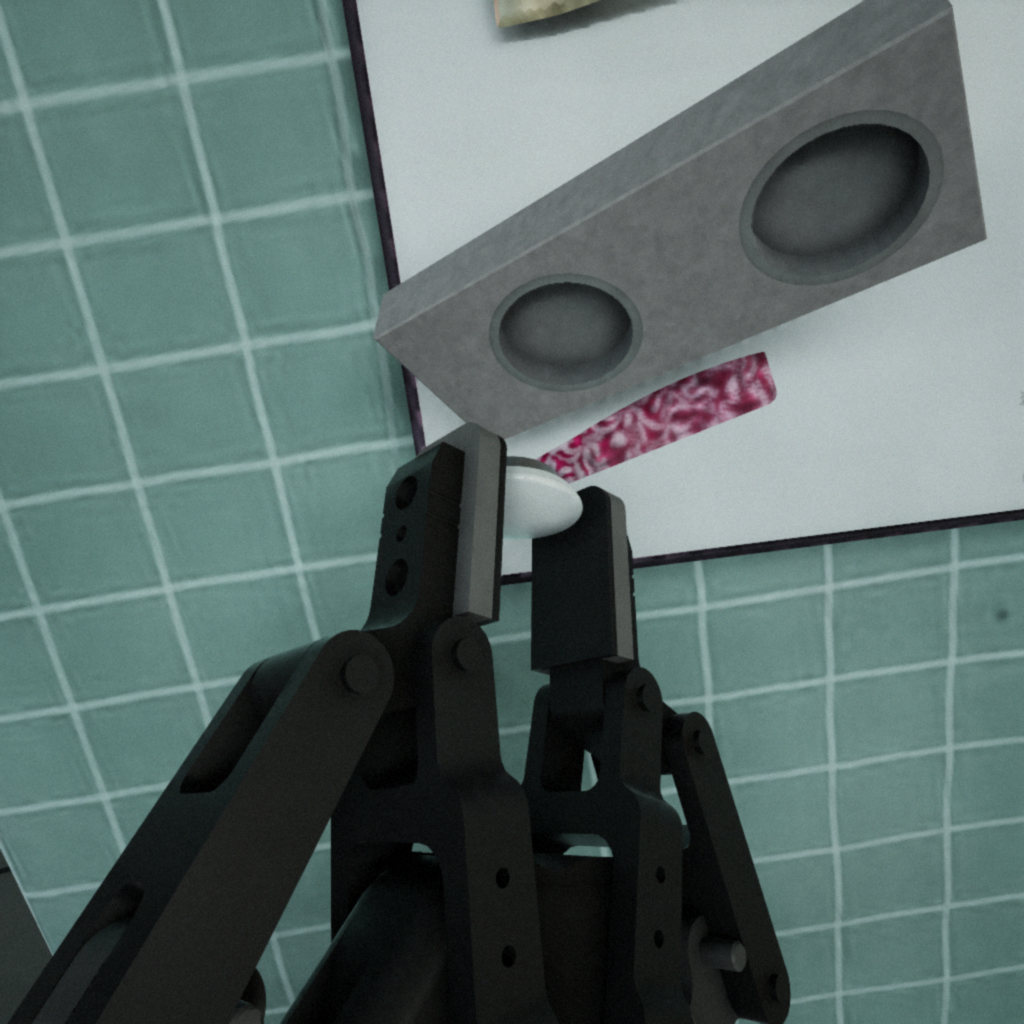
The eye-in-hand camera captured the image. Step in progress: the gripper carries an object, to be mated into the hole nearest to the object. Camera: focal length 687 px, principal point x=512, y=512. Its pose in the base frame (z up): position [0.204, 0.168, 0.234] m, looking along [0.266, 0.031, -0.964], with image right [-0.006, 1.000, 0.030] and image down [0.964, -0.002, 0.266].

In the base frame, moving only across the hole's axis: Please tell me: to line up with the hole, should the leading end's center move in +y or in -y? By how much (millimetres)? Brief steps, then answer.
Move right ≈ 10.5 mm, along [0.02, 1.00, 0.07]
Move away from the camera ≈ -10.2 mm, along [0.76, 0.04, -0.65]
y: 10.5 × 1.0 + -10.2 × 0.04 = 10.1 mm
Answer: +y, 10.1 mm
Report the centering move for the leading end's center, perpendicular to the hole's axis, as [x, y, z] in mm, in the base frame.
[-7.5, 10.1, 7.4]
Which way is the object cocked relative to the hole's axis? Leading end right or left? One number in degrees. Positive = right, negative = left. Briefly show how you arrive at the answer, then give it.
Leading end at x=512, y=479
10 mm back along its center line: x=511, y=521
If it were straight, that would be at x=510, y=518
The difference has a component of 1.1 px right
At about 4.84 px/mm, that's 1.1 / 4.84 = 0.2 mm
Its back end leans asin(0.2 / 10) = 1° that way, so its leading end points left
Answer: -1
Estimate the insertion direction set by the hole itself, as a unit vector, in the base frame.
[-0.65, 0.07, -0.75]
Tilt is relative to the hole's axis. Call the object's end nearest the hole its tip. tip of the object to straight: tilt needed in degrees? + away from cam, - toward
+8°
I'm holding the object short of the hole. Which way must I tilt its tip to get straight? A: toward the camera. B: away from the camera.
B
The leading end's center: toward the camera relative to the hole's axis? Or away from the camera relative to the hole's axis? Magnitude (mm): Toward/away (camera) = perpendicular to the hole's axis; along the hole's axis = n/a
Away, 10.2 mm
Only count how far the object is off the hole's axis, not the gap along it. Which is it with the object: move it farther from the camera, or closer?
Move it closer to the camera, 10.2 mm.
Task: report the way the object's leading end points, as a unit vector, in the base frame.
[-0.75, 0.04, -0.66]
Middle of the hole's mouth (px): x=565, y=338
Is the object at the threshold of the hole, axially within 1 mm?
No
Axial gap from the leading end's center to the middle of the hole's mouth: 32.8 mm
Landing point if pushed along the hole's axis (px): x=519, y=369
